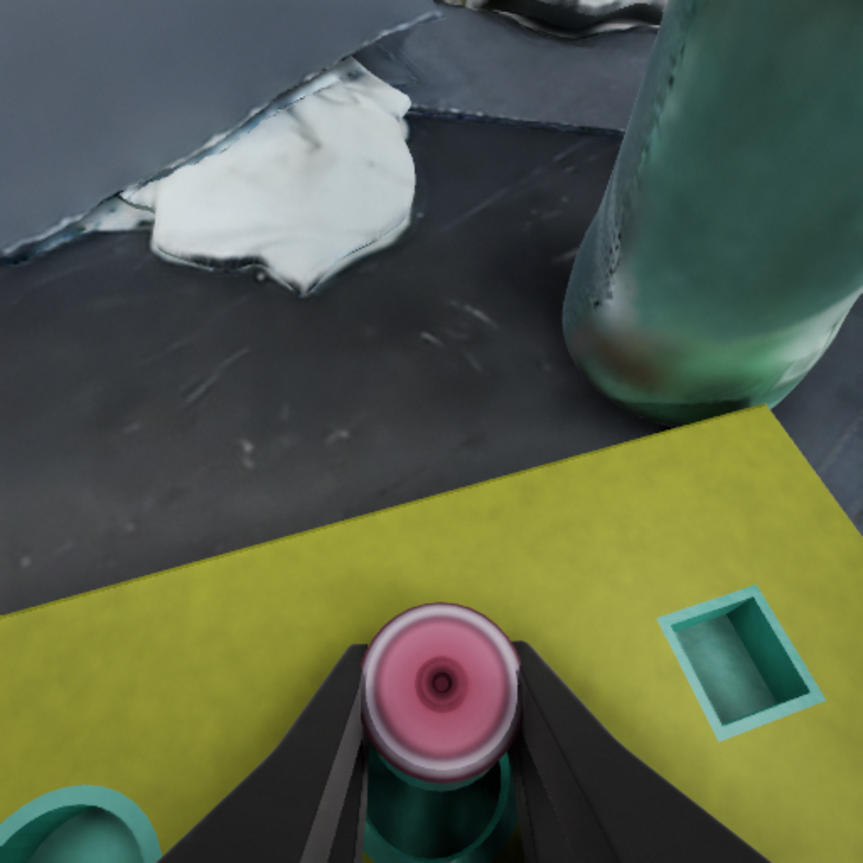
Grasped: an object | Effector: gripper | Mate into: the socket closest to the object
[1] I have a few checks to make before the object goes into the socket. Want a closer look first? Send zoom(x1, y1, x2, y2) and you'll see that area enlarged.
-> zoom(250, 473, 640, 863)
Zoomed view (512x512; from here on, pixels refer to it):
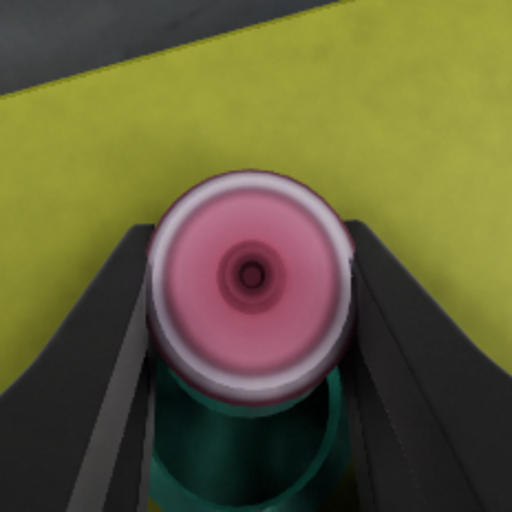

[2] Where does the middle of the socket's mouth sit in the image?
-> x=239, y=388

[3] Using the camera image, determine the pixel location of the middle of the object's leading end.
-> x=248, y=307

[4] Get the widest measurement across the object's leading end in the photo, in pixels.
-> 207 px

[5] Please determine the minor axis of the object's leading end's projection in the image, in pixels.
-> 190 px

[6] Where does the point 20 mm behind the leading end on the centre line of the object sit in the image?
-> x=251, y=276

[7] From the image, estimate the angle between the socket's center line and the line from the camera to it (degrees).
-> 4°

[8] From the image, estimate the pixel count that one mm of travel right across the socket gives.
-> 7.7

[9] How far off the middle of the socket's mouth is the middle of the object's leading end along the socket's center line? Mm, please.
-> Can't tell exactly from nearly end-on: probably 0 to 13 mm. A look from the side would settle it.

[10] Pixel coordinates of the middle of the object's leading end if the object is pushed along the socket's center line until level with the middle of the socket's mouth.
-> x=247, y=310

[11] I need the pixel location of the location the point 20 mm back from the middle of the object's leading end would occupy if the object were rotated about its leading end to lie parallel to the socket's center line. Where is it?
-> x=254, y=280

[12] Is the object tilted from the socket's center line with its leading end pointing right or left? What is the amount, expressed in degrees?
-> Right, 1°

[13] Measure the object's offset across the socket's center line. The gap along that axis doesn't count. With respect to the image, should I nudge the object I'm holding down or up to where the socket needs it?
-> down

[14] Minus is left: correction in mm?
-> -1 mm

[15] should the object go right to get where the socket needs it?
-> no
